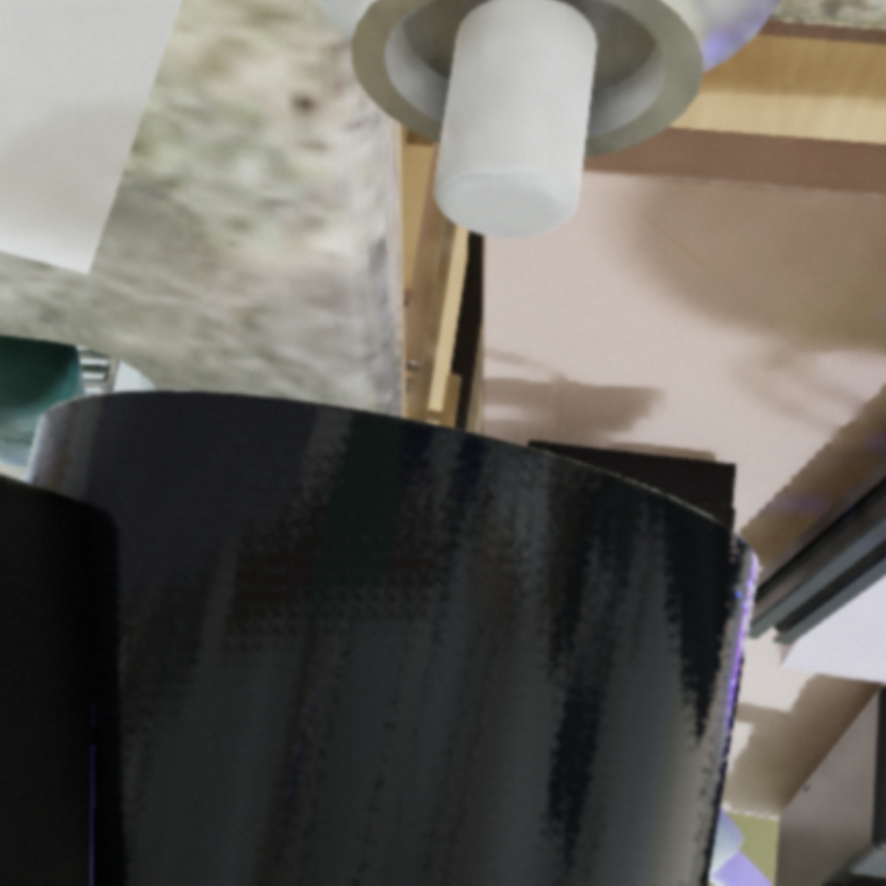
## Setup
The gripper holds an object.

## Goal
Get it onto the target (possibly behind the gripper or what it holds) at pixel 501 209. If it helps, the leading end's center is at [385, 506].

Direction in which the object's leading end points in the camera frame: [0.22, -0.95, 0.22]
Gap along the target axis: 30.6 mm
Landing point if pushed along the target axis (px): [443, 148]
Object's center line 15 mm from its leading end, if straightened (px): [353, 706]
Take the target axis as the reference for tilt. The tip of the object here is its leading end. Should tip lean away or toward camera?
away
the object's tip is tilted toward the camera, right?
yes
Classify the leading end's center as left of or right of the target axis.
Left
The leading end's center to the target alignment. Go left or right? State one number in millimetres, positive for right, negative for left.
5.4
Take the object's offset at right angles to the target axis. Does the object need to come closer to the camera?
No.
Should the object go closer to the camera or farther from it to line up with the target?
Farther
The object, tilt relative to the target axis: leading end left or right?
Right
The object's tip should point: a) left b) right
a
